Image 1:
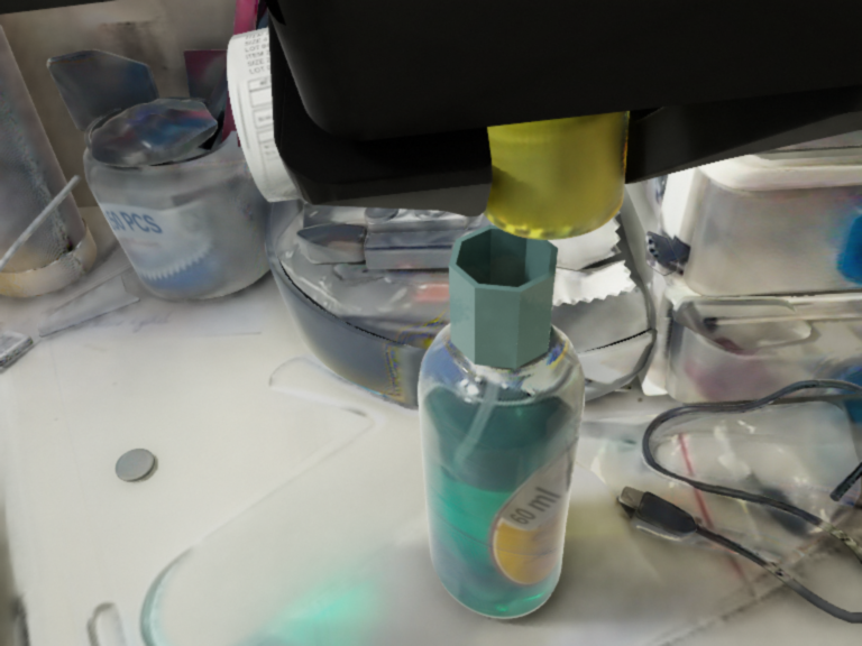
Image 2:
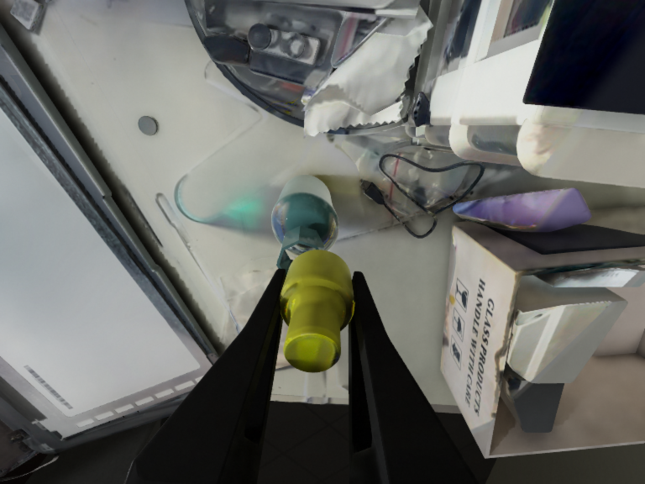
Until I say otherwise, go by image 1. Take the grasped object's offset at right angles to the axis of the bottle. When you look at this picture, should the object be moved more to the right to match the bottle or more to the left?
left
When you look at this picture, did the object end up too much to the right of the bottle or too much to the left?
right
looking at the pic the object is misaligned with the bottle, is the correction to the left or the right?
to the left
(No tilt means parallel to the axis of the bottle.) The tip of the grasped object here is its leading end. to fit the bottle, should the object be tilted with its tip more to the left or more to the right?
left
